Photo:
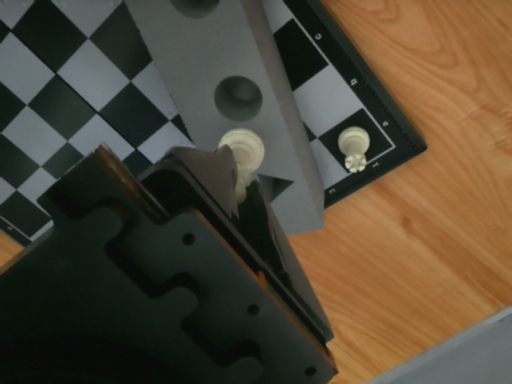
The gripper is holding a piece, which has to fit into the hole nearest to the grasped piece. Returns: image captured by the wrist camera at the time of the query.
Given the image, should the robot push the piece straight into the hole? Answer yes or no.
No. Tilt the piece's back end 4.6 deg farther from the camera, pivoting on its leading end. Shift the piece 8.9 mm left and 7.2 mm closer to the camera. Then push it straight in.
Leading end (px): (241, 149)
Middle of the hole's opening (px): (238, 99)
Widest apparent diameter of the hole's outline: 49 px
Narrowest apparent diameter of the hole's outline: 45 px
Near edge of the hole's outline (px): (245, 77)
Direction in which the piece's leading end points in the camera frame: [0.10, -0.50, 0.86]
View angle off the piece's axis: 25.9 deg
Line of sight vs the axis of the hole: 25.1 deg
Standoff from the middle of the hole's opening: 30.4 mm
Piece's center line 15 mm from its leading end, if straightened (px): (236, 167)
